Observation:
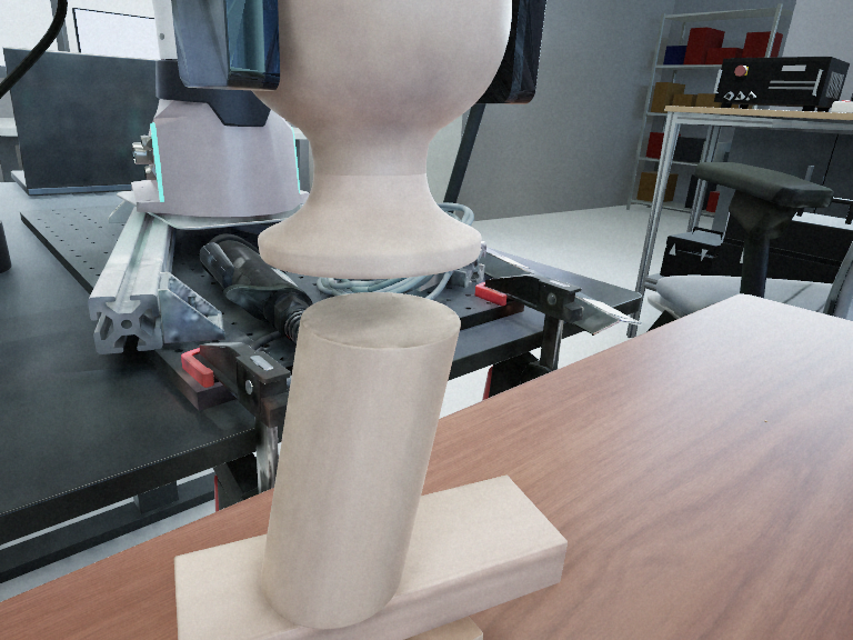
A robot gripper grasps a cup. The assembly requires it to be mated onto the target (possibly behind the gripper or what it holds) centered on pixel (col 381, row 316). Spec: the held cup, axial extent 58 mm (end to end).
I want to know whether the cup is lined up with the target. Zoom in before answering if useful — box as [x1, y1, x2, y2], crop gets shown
[110, 0, 630, 520]
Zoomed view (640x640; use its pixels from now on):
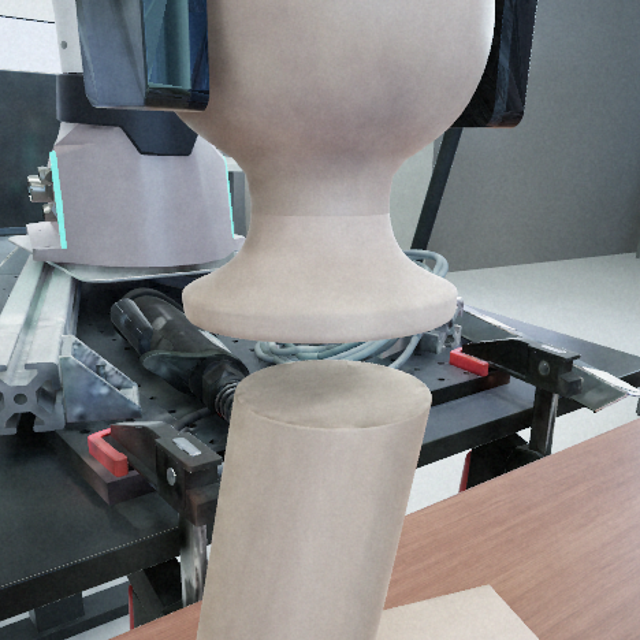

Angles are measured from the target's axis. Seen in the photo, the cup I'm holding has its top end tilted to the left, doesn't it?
Yes

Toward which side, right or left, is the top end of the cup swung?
left

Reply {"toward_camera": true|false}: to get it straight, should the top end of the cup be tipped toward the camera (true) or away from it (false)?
{"toward_camera": true}

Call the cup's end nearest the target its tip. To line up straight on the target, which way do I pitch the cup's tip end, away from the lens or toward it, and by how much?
Away from the lens, 3°

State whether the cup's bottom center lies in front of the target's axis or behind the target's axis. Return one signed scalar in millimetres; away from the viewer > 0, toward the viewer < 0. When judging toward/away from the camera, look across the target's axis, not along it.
1
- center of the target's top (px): [334, 388]
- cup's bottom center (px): [322, 313]
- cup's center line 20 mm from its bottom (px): [320, 179]
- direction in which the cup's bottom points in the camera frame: [-0.01, 0.95, 0.31]
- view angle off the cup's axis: 78 degrees
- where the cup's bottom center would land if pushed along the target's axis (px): [321, 386]
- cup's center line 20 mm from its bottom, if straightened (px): [325, 179]
